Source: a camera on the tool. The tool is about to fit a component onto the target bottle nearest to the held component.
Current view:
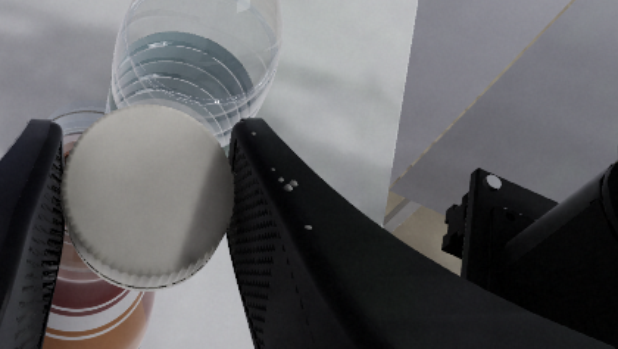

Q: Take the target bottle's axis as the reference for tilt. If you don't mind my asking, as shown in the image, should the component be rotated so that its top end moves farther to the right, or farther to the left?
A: Its top end should move 4° farther to the right.

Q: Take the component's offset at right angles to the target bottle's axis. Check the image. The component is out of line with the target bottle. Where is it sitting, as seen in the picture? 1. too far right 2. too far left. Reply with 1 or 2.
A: 1

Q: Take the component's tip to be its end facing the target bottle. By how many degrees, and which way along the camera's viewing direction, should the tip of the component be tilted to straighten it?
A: 11° toward the camera

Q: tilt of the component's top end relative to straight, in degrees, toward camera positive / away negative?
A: +11°

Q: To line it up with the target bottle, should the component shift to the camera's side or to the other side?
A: the other side
